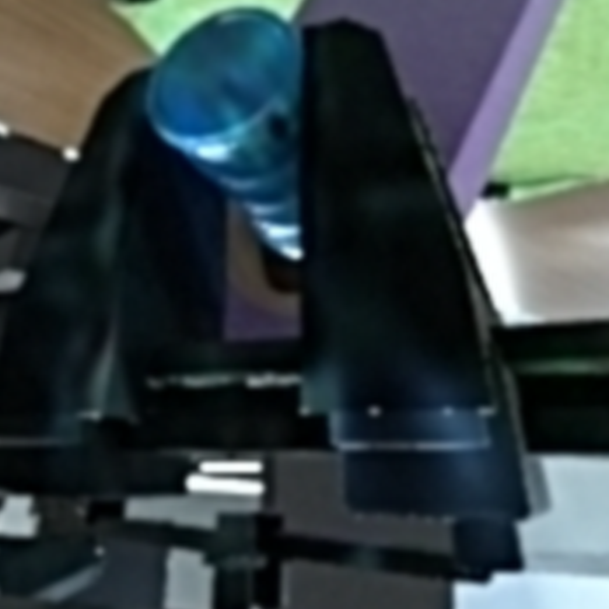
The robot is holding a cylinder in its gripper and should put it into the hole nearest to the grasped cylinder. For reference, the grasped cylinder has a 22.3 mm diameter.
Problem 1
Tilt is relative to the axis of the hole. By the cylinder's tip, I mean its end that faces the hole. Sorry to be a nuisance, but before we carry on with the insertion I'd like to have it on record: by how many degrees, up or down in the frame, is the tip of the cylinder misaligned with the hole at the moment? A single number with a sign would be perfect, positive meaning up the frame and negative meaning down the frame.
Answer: -4°

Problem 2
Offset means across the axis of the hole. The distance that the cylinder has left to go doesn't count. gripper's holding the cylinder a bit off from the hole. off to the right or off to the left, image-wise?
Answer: to the right

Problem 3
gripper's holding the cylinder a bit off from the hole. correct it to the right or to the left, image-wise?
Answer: to the left
